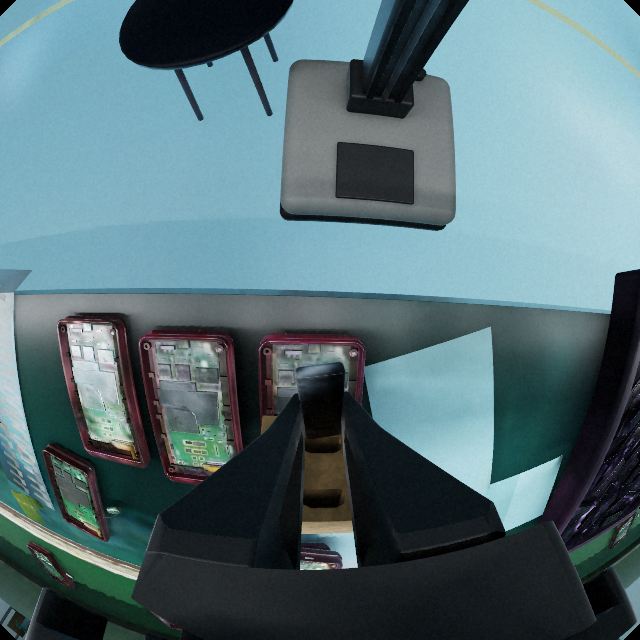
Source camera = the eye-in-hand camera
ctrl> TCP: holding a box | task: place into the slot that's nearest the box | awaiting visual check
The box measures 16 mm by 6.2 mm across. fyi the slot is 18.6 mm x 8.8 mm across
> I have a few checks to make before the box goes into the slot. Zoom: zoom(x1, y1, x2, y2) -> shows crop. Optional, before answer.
zoom(250, 340, 380, 470)
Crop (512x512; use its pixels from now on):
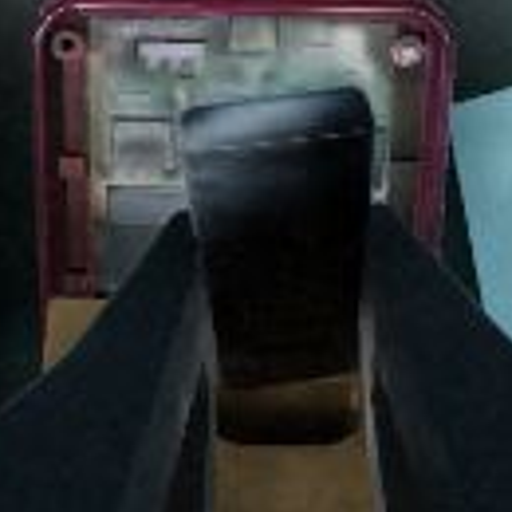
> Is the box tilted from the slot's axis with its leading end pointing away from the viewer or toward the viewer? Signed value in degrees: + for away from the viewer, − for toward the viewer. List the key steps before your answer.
If it were straight, the box would be seen about 27° from end-on
It's seen about 26° from end-on
Its back end leans 27 - 26 = 1° toward the viewer, so its leading end points away from the viewer
Final answer: 1
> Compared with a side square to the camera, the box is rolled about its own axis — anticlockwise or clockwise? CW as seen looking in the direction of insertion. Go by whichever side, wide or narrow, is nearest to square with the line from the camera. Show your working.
Across its leading end, its midline runs from (217, 377) to (359, 356)
Square to the camera, that would run from (216, 370) to (360, 363)
So it's rolled about 6° anticlockwise
Final answer: anticlockwise
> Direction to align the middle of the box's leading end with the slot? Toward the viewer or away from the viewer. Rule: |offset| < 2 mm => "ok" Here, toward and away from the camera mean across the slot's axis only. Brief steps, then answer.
Leading end at (288, 367), slot at (282, 413)
Gap along the axis ≈ 13.2 mm
Pushed straight in, it lands at (283, 416)
Its miss has a component of 2.7 px toward the viewer
Scale that way ≈ 7.39 px/mm
Offset = 2.7 / 7.39 = 0.4 mm
Final answer: ok
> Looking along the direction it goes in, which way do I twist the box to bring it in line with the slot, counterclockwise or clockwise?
Twist it 7° clockwise.
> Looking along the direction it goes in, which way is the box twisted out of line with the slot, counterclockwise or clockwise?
It's twisted 7° counterclockwise out of line.
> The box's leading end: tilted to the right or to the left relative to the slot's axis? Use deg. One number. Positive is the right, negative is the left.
4
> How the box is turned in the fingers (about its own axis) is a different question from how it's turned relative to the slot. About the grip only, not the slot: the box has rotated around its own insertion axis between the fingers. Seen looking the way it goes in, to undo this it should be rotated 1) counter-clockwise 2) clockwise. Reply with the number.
2
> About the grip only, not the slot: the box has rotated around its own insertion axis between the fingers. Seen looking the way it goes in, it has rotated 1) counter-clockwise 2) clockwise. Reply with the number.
1
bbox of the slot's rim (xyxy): [204, 381, 360, 446]
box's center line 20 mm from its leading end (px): (284, 277)
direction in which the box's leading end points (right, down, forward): [0.03, 0.74, 0.68]
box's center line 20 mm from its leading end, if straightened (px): (298, 274)
